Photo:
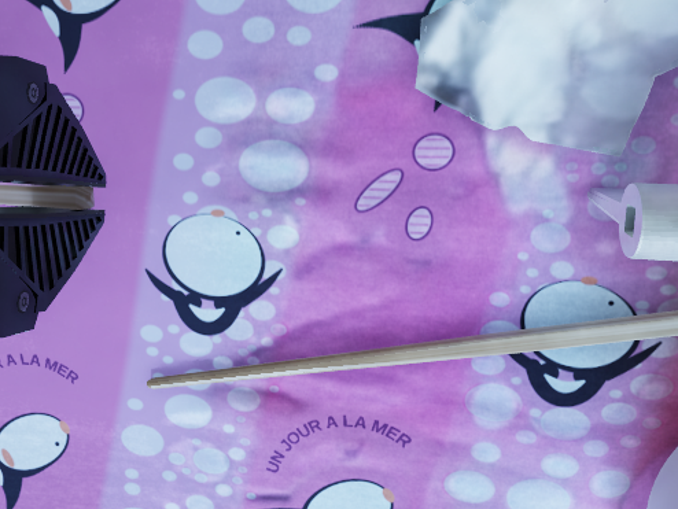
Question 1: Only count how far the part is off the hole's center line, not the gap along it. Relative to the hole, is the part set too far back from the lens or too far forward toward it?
Too far forward toward the lens, 9.1 mm.
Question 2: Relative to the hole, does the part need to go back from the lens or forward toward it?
Back from the lens, 9.1 mm.
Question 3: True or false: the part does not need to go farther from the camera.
False
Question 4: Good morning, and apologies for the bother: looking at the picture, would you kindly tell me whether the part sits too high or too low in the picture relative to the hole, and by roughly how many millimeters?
Too low, by 0.8 mm
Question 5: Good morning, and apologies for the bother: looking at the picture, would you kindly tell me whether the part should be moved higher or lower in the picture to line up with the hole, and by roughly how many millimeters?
Higher, by 0.8 mm
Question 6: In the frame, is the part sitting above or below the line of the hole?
Below
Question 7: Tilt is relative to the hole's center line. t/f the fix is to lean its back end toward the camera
true
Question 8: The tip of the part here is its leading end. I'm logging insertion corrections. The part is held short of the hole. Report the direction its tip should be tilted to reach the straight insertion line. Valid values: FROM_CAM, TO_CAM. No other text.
FROM_CAM
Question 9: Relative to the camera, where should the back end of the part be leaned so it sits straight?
Toward the camera
